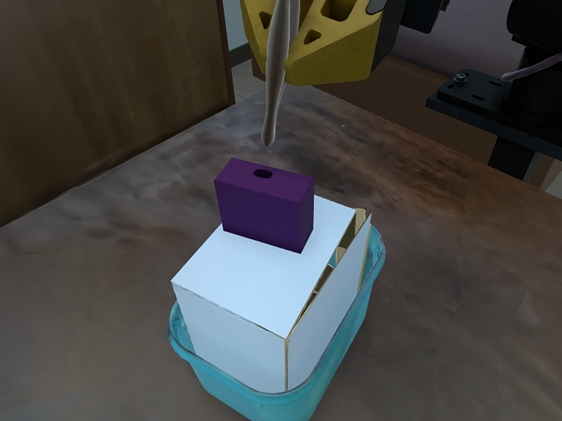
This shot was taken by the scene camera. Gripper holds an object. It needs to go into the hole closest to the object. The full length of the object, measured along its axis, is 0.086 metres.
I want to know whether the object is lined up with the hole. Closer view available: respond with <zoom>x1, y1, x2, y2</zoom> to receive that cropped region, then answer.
<zoom>220, 90, 330, 200</zoom>
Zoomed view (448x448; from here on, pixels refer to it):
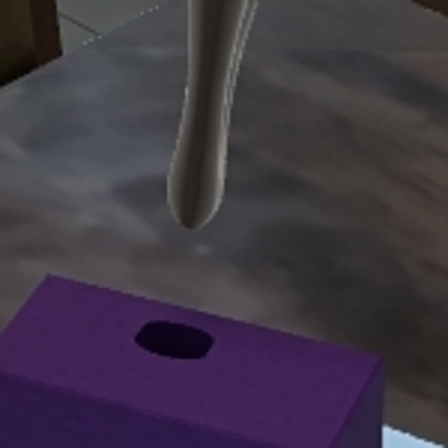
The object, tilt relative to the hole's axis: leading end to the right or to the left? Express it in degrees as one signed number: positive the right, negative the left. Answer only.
-10
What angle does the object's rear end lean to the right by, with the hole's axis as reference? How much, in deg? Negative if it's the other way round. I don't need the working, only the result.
+10
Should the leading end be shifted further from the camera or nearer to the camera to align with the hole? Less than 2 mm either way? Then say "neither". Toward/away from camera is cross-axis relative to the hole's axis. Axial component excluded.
neither
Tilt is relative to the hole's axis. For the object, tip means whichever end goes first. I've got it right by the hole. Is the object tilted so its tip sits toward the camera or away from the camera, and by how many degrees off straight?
Tip away from the camera, 5°
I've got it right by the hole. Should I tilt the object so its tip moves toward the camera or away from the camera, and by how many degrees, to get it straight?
Tip toward the camera, 5°
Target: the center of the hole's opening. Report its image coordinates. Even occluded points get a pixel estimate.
[174, 340]
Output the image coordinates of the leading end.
[190, 221]
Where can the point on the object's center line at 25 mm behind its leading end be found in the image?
[217, 39]
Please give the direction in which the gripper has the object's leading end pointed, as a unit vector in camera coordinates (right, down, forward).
[-0.14, 0.65, 0.75]
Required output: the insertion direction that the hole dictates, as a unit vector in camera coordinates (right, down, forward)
[0.04, 0.70, 0.71]
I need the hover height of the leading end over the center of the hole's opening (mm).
17.2 mm
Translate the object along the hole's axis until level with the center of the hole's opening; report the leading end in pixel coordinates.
[198, 336]
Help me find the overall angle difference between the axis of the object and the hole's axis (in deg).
11°
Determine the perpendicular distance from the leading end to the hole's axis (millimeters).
3.0 mm
